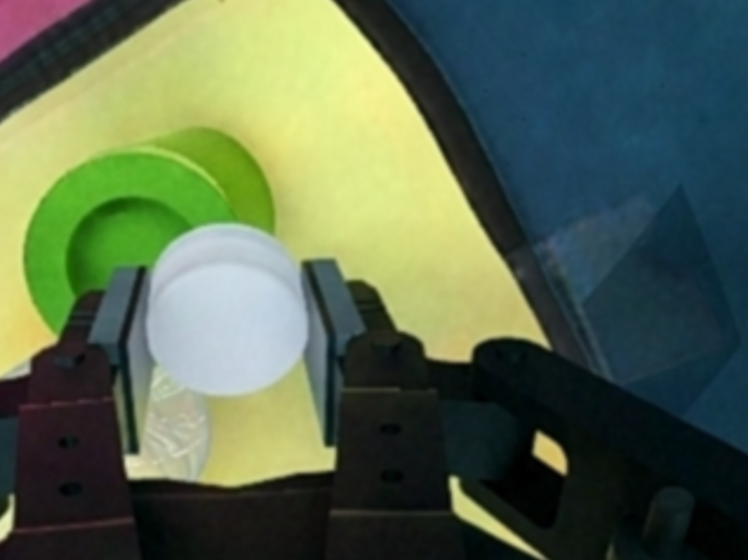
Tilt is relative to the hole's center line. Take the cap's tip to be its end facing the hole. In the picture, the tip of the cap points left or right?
right

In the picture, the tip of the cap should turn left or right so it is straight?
left

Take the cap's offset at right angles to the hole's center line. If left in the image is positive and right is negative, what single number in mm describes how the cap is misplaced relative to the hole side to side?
-20.3 mm

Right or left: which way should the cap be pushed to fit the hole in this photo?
It should be pushed to the left.

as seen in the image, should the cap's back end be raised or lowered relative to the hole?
it should be raised.

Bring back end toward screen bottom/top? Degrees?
Toward screen top, 15°
